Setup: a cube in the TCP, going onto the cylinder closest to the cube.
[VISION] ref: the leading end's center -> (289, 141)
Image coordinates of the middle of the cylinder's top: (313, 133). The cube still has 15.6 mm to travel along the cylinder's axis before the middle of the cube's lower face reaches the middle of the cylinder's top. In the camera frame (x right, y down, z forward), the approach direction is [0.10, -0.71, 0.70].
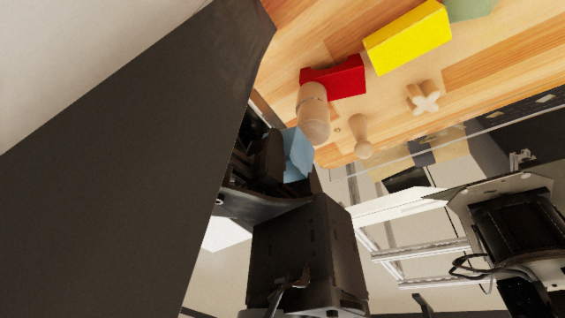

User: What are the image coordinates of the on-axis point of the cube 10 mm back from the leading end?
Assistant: (287, 151)
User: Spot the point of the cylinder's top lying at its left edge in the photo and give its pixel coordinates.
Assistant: (295, 133)
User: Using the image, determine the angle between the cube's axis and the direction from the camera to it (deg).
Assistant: 52°
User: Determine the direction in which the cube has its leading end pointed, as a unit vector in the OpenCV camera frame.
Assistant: [0.21, -0.81, 0.54]
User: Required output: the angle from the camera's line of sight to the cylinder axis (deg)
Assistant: 39°
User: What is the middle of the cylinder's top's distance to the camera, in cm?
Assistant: 19.1 cm
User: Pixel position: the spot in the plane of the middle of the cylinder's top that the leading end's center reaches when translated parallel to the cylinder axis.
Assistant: (291, 128)
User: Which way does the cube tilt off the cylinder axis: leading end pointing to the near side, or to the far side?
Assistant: Near side
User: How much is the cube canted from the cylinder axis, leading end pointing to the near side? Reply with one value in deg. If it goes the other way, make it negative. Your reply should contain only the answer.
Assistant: 11
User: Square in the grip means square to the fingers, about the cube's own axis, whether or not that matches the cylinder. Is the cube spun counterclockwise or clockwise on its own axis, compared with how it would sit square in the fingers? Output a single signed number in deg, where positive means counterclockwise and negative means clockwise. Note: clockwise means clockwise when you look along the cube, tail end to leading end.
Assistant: -10
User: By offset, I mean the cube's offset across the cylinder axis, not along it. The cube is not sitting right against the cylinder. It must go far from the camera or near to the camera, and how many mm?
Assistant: Far from the camera, by 4.2 mm.
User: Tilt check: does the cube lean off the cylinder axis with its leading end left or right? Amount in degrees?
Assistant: Right, 7°
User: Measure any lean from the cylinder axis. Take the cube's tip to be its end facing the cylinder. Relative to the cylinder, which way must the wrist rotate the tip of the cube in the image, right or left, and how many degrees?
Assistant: Left, 7 degrees
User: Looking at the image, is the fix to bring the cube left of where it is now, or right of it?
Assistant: The fix is to bring it right.
